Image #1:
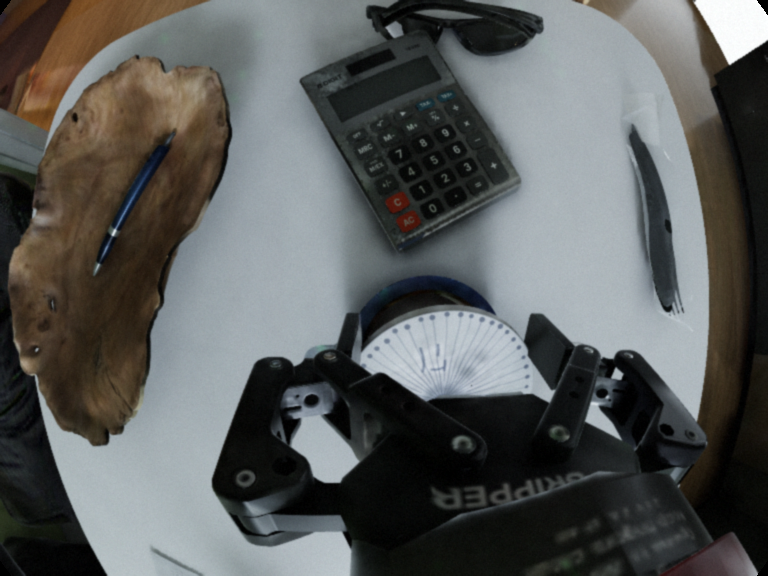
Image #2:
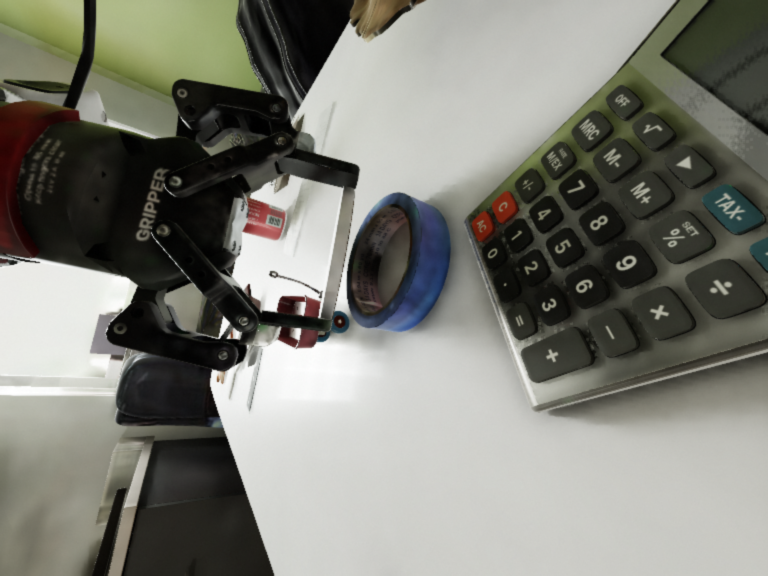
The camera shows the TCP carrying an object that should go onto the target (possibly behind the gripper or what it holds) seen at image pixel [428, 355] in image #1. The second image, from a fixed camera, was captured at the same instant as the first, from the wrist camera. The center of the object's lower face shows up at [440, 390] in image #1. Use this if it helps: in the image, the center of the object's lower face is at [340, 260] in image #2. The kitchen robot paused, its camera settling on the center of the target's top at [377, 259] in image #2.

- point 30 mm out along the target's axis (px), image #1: [436, 366]
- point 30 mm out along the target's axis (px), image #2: [338, 248]
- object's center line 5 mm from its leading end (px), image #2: [333, 258]
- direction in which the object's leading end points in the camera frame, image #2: [0.96, 0.18, 0.20]
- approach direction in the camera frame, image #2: [0.83, 0.20, 0.52]
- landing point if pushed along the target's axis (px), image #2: [365, 267]
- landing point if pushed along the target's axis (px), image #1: [435, 380]
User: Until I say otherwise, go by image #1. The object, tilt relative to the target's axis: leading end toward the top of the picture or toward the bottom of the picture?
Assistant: up
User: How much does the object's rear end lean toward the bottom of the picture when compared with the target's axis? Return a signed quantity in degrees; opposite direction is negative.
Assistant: 20
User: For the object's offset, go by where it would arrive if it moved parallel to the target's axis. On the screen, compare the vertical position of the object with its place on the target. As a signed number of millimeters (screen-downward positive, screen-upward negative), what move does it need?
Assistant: -15.6 mm
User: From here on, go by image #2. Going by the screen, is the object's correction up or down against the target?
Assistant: The correction is up on the screen.
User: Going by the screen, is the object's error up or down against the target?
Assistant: The error is down on the screen.
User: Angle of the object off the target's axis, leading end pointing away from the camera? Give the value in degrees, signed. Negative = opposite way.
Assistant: -20
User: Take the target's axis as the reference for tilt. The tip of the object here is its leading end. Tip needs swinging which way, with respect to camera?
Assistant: Away from the camera.
